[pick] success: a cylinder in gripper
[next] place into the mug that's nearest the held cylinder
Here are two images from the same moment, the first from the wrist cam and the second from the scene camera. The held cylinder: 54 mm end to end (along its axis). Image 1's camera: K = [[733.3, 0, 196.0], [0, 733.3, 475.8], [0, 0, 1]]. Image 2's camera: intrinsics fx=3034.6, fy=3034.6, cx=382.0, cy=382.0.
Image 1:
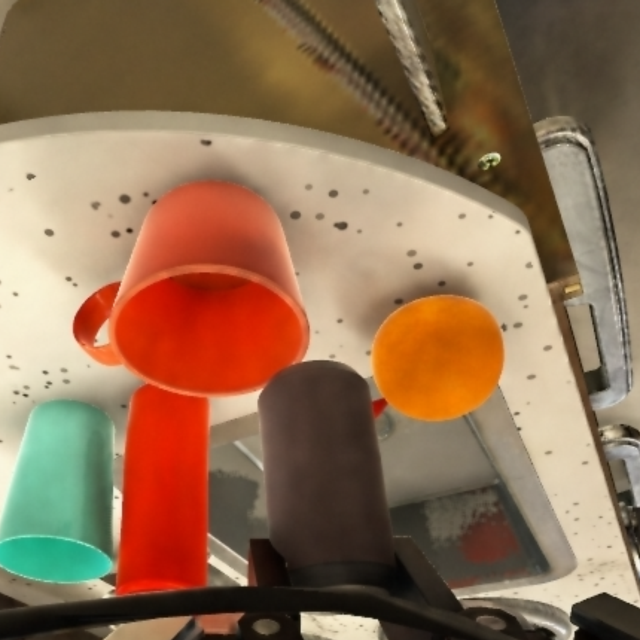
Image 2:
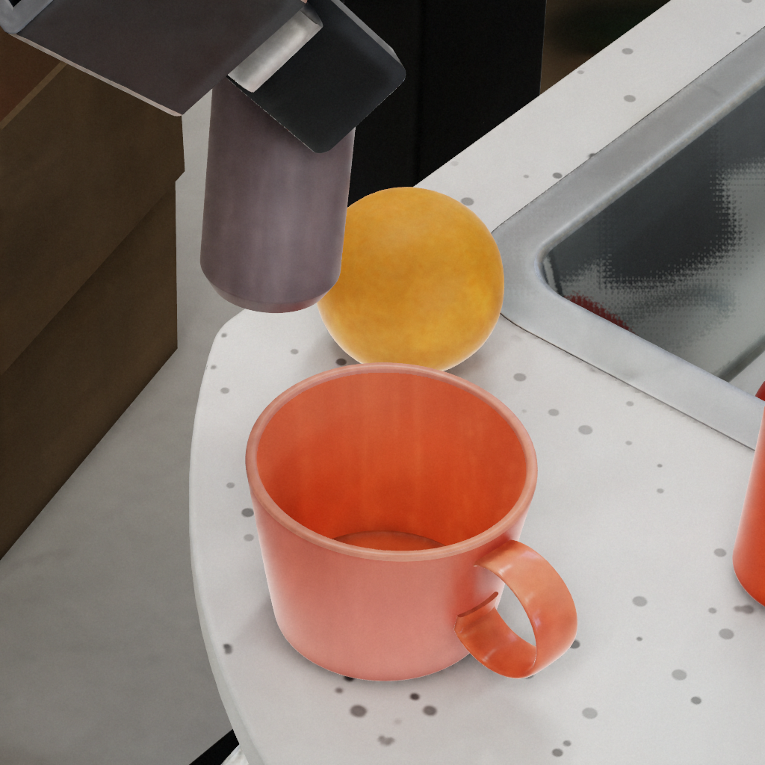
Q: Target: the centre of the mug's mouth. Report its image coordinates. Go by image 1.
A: [208, 340]
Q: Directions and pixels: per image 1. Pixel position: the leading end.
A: [311, 385]
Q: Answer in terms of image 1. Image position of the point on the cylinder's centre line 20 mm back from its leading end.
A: [320, 457]
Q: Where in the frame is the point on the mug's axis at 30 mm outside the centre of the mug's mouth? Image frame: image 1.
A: [204, 426]
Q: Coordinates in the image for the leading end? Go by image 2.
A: [268, 281]
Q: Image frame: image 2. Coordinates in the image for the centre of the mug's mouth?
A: [392, 457]
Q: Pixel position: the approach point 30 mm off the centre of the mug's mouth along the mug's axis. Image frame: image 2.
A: [398, 340]
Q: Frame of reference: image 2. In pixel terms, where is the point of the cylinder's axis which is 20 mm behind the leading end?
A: [276, 193]
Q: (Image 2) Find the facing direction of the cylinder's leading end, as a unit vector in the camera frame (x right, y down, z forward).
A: [-0.10, 0.82, 0.56]
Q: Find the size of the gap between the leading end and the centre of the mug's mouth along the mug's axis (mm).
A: 28.2
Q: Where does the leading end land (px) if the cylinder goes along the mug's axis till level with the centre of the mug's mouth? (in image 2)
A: [267, 390]
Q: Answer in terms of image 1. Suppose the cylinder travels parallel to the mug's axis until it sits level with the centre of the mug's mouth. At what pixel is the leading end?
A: [307, 300]
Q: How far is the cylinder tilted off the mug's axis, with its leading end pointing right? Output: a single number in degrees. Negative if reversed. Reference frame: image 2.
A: -4
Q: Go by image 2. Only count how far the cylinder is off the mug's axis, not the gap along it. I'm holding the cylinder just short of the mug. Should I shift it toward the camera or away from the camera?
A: I should shift it toward the camera.
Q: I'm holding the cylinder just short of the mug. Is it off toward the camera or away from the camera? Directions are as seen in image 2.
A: It's off away from the camera.
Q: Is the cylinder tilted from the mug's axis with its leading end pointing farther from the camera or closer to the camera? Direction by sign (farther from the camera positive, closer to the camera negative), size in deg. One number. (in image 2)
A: -6
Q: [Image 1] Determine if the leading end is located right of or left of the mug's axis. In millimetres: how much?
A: 27.5 mm right
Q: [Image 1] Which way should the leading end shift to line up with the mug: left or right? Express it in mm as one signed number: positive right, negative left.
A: -27.5
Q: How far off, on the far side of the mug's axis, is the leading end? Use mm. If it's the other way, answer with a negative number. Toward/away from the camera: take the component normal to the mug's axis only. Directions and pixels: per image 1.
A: -15.8
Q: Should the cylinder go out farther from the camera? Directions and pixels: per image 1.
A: Yes
